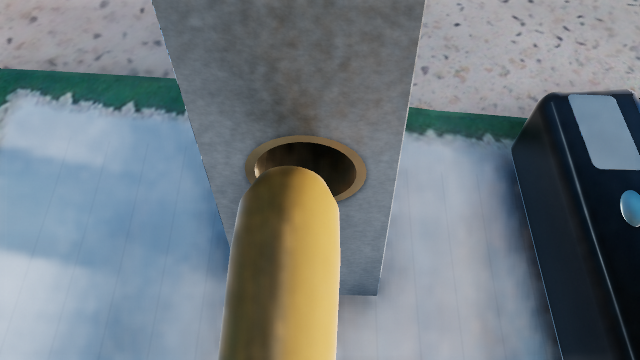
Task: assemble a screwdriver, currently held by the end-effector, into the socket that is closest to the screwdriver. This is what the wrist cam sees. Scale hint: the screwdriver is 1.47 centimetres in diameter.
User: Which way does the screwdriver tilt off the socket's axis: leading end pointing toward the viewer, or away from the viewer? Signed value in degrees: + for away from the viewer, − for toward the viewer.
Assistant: +8
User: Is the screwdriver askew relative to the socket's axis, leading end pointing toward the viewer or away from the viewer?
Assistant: Away
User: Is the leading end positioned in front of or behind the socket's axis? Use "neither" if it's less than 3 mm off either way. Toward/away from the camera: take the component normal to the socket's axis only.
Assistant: neither
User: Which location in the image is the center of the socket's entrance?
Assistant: (305, 173)
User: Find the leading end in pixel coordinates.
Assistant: (291, 186)
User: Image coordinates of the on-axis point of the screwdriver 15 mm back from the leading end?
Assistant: (284, 272)
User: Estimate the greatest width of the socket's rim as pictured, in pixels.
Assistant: 102 px
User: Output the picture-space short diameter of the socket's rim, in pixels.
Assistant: 58 px
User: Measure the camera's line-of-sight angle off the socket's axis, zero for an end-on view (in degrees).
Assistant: 55°
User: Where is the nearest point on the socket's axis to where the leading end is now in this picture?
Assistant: (304, 190)
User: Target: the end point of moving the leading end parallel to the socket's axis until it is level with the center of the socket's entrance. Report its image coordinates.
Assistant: (292, 169)
